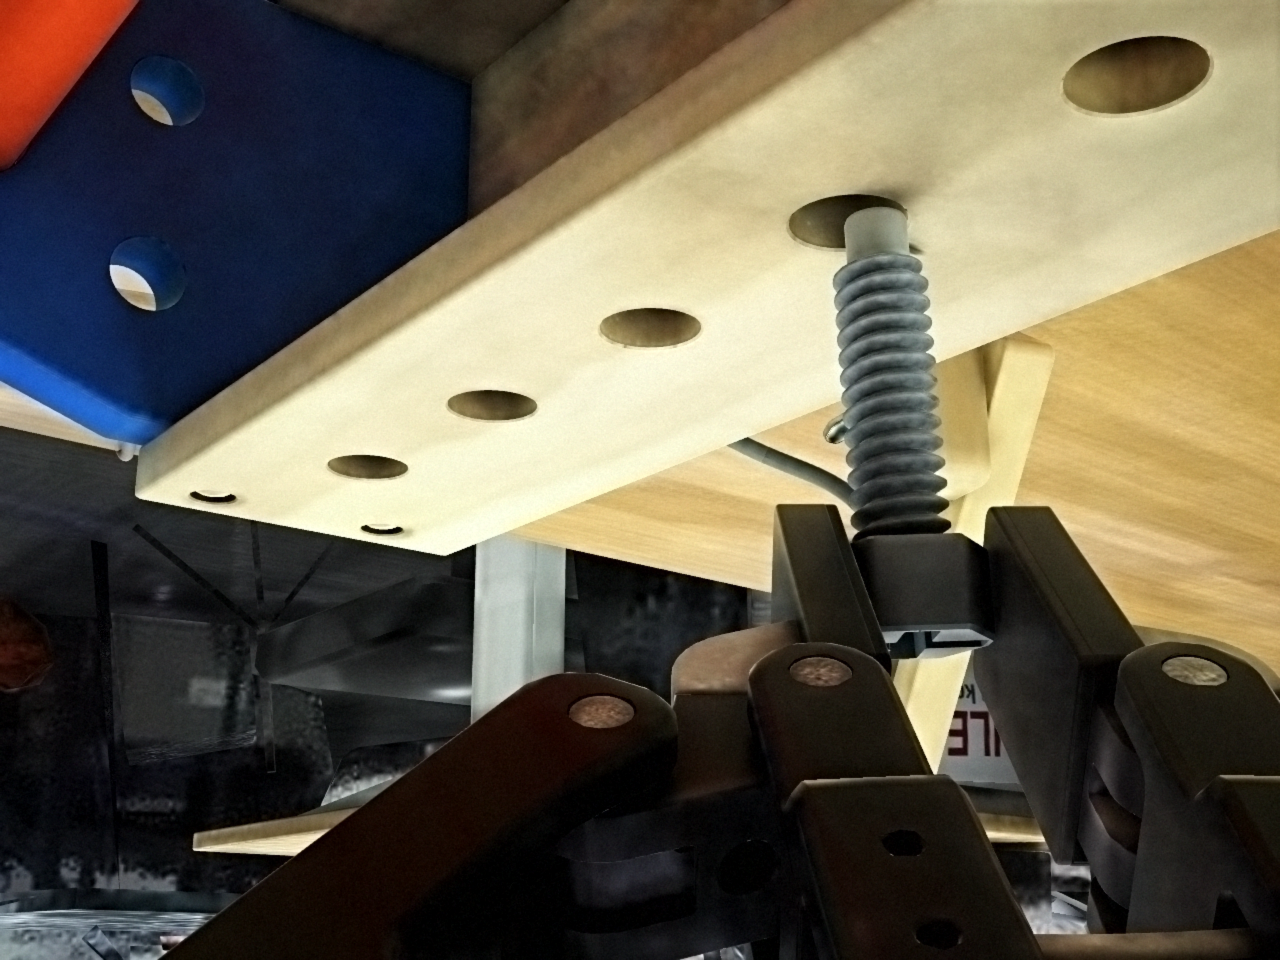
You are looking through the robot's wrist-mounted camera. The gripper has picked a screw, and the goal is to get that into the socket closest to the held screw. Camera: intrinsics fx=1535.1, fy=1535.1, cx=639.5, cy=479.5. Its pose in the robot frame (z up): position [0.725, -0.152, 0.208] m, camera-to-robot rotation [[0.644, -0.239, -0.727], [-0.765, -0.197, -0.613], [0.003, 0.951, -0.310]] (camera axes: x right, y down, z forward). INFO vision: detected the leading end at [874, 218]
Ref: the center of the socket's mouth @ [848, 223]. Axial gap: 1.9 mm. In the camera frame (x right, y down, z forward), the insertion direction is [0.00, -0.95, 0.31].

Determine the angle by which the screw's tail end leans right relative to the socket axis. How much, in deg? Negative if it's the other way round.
1
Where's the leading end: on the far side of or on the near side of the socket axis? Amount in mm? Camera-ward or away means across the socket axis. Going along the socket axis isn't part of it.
Near side, 4.5 mm
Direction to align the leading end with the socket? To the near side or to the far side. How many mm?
Far side, 4.5 mm
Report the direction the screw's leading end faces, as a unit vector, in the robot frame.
[-0.01, 0.03, -1.00]
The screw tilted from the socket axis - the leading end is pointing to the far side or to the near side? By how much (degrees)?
Near side, 1 degree
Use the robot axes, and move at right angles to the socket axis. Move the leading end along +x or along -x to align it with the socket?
-x
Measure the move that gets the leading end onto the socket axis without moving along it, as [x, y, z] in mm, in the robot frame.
[-5.3, -1.3, 0.0]
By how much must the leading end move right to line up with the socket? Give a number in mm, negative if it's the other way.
-3.2
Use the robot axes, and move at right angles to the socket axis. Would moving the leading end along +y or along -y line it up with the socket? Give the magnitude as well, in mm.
-y, 1.3 mm
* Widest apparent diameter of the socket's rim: 119 px
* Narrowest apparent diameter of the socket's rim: 54 px
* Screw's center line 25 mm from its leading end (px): [891, 417]
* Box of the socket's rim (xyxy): [789, 195, 907, 250]
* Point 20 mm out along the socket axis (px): [855, 376]
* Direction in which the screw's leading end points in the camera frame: [-0.03, -0.95, 0.30]
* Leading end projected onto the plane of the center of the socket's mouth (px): [874, 204]
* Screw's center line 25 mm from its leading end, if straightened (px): [885, 416]
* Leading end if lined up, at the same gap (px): [848, 238]
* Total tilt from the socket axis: 2 degrees
